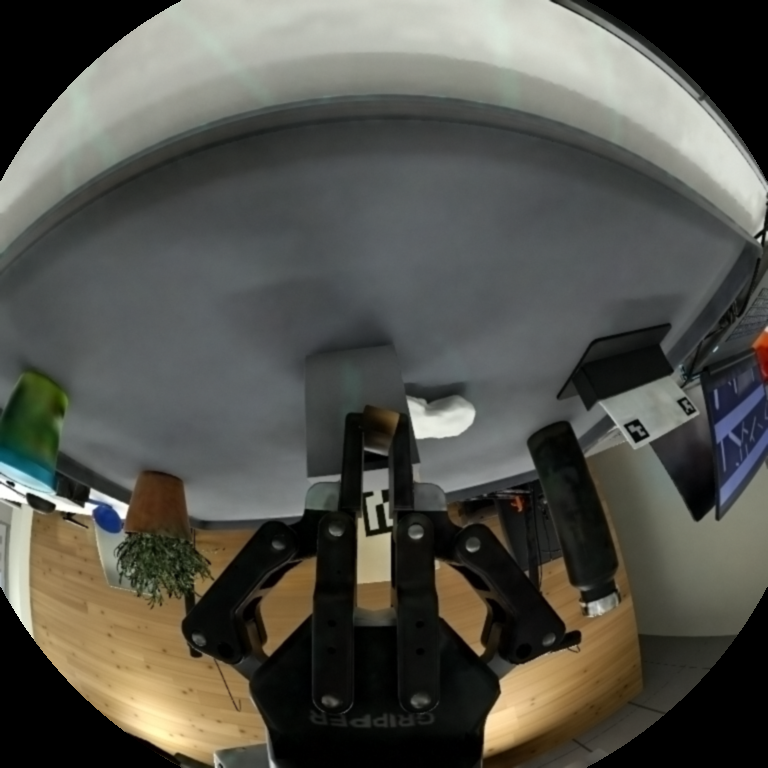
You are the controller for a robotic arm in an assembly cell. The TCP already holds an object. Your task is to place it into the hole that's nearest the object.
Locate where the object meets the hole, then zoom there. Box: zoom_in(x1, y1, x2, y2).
zoom_in(320, 400, 420, 500)
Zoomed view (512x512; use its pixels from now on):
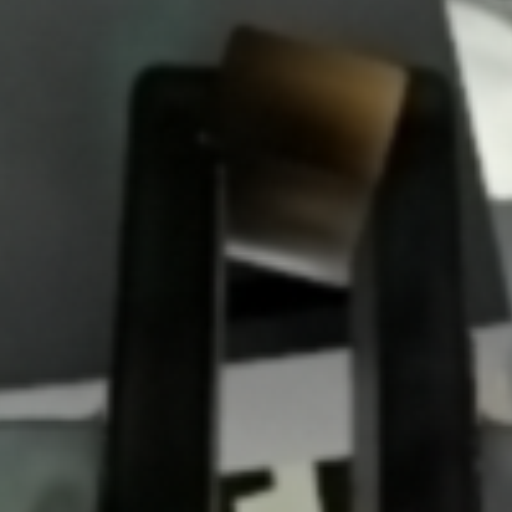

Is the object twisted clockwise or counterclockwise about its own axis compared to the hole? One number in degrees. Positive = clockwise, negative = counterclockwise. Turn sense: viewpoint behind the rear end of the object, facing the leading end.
23

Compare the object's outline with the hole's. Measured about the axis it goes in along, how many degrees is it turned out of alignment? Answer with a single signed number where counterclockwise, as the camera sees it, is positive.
-23 degrees

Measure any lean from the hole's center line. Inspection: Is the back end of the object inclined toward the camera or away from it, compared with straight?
The back end is inclined 7° toward the camera.

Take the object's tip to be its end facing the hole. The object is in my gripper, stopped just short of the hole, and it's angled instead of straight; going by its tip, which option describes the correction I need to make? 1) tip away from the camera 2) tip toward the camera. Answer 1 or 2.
2

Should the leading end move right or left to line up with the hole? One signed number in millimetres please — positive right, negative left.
0

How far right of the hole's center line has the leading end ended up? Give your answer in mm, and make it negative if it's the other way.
0

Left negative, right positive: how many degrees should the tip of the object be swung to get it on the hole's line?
3°

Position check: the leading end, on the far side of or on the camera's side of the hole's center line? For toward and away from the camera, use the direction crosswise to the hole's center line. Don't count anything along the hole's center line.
Far side

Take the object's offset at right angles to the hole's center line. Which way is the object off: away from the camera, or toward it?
away

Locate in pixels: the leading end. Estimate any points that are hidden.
(291, 225)

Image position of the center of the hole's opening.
(292, 255)

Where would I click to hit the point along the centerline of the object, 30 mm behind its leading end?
(306, 109)

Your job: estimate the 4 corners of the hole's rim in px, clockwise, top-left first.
(201, 211), (365, 189), (385, 299), (215, 323)

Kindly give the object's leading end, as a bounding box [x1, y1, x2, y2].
[208, 162, 374, 289]

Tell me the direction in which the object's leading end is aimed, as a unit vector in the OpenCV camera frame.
[-0.06, 0.46, 0.89]

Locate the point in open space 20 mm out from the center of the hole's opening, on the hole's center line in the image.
(286, 163)

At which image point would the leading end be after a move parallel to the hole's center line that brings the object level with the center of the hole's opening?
(292, 236)

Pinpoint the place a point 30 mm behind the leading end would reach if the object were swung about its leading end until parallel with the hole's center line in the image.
(282, 66)
